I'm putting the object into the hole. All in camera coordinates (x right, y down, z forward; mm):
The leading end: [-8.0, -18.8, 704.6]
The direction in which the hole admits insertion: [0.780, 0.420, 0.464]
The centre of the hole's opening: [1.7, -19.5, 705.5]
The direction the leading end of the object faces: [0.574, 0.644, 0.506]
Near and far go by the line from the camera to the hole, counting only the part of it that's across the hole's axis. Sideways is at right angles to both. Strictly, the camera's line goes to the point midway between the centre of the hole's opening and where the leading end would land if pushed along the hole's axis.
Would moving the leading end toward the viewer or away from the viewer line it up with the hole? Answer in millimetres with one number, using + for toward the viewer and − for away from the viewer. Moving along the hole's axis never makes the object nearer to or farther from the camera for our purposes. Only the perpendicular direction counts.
+2.9
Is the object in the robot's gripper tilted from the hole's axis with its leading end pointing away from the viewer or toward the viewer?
Away
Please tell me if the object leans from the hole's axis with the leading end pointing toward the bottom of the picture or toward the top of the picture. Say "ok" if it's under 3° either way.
Down
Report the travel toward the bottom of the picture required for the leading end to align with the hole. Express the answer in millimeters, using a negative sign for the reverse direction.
-5.3
